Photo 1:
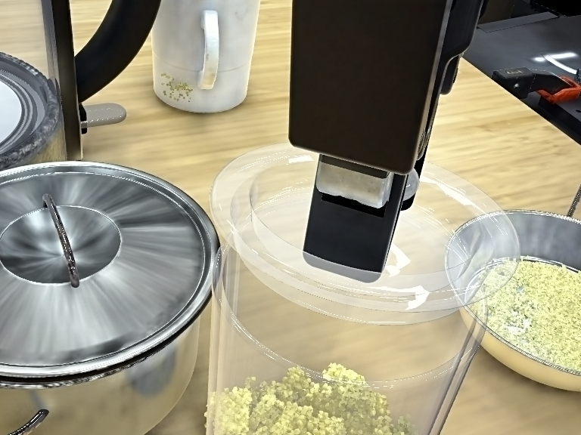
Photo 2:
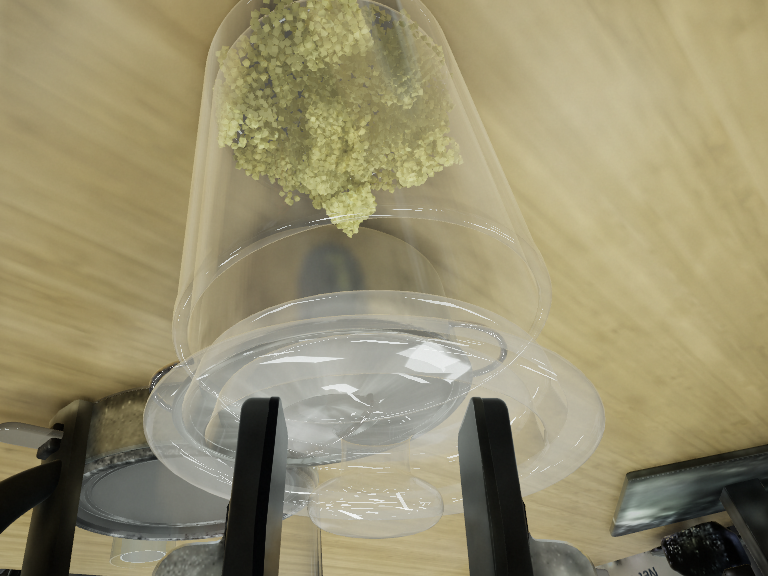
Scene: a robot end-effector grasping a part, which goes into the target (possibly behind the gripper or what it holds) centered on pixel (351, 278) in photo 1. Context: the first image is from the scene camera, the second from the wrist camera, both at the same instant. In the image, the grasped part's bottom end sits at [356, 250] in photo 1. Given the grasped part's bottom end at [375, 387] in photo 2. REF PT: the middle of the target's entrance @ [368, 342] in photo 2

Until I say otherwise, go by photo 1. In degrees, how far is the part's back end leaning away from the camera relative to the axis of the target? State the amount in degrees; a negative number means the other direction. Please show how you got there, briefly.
Leading end at [356, 250]
10 mm back along its center line: [362, 221]
If it were straight, that would be at [362, 224]
The difference has a component of 2.6 px further from the camera
At about 2.0 px/mm, that's 2.6 / 2.0 = 1.3 mm
Its back end leans asin(1.3 / 10) = 7° that way, so its leading end points nearer to the camera
Answer: 7
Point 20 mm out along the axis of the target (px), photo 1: [362, 228]
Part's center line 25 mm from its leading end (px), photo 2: [375, 503]
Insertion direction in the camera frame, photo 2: [-0.14, -0.79, 0.60]
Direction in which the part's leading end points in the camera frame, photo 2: [-0.01, -0.80, 0.60]
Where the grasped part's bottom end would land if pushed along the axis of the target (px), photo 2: [368, 343]
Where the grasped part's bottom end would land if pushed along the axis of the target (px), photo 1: [349, 278]
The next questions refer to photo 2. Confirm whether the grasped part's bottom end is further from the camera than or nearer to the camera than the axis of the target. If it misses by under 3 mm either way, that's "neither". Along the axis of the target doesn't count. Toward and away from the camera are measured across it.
neither
